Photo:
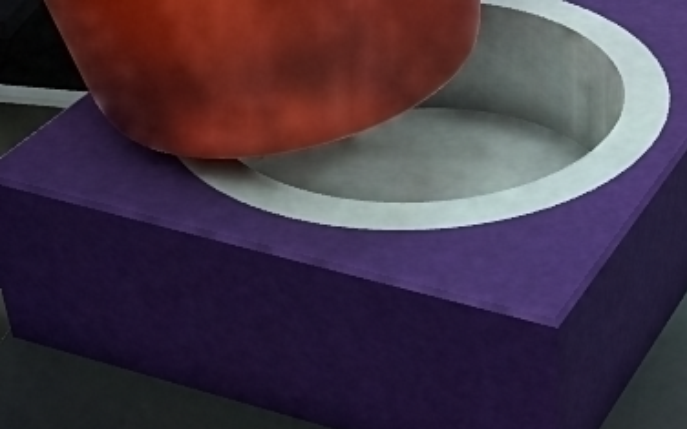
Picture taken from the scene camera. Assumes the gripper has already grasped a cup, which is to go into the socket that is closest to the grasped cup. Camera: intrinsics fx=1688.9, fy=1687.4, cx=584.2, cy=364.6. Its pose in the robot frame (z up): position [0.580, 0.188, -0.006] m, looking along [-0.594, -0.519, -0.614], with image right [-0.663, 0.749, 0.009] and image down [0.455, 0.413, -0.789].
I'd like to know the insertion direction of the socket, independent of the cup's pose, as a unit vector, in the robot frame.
[0.00, 0.00, -1.00]

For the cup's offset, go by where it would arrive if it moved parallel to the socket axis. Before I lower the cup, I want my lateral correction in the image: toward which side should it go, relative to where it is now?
The right.

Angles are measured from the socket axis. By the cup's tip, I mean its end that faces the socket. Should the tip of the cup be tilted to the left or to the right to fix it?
The tip should be tilted to the left.

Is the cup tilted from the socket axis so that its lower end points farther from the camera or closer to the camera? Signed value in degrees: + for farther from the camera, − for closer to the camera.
-1.6

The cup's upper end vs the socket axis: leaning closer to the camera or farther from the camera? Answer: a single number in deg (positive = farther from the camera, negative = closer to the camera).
1.6

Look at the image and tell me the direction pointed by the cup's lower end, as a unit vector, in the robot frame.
[-0.09, 0.12, -0.99]

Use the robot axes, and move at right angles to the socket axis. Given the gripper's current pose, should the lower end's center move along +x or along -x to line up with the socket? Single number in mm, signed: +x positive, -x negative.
-12
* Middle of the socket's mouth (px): (417, 91)
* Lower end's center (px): (293, 64)
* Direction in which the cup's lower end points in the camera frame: [0.14, 0.79, 0.60]
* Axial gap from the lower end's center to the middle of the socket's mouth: 5 mm
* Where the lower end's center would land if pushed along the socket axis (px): (296, 92)
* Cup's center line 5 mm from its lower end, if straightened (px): (290, 34)
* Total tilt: 8.6°
